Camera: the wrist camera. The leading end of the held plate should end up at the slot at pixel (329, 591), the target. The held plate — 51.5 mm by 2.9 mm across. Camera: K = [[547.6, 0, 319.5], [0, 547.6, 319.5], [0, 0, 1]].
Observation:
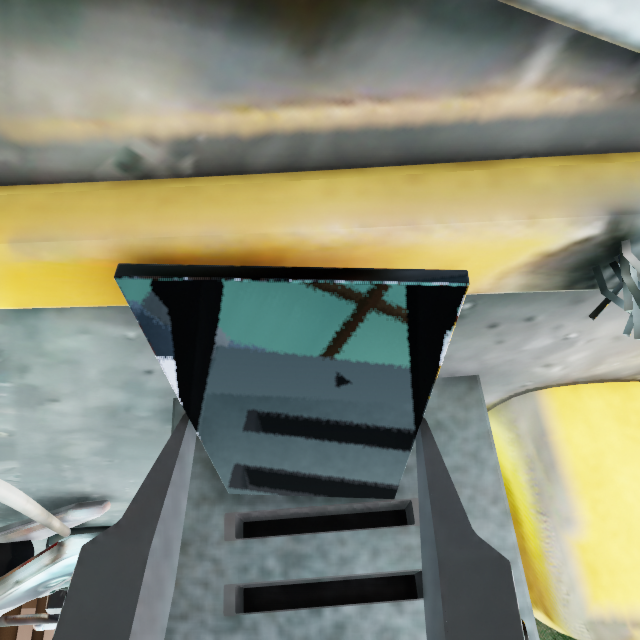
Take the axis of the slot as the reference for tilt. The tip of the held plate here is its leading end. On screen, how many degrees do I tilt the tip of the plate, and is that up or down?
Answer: 5°, up

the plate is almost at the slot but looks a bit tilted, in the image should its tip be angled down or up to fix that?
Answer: its tip should be angled up.

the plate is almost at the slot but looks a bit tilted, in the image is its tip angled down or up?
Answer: its tip is angled down.

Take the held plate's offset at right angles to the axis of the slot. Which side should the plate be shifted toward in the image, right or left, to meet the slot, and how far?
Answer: Right, 5.5 mm

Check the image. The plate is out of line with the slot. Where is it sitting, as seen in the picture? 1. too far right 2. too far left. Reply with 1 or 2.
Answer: 2

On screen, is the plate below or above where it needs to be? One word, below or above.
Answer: above

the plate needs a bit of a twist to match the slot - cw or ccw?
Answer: ccw

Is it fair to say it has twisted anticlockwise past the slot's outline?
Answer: No
